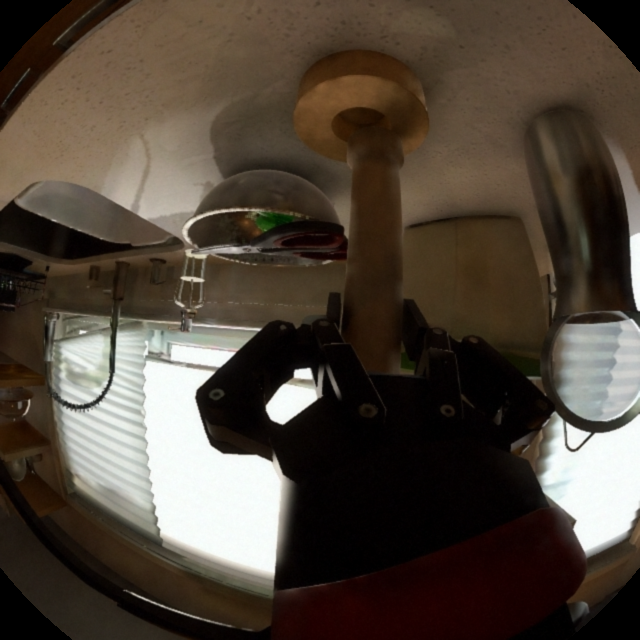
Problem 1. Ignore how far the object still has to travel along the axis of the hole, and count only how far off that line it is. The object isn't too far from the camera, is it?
Yes, it is.
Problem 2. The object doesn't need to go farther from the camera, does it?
No, it doesn't.
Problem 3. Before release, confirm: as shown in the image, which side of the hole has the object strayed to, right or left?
Right
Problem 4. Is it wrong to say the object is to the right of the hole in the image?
No
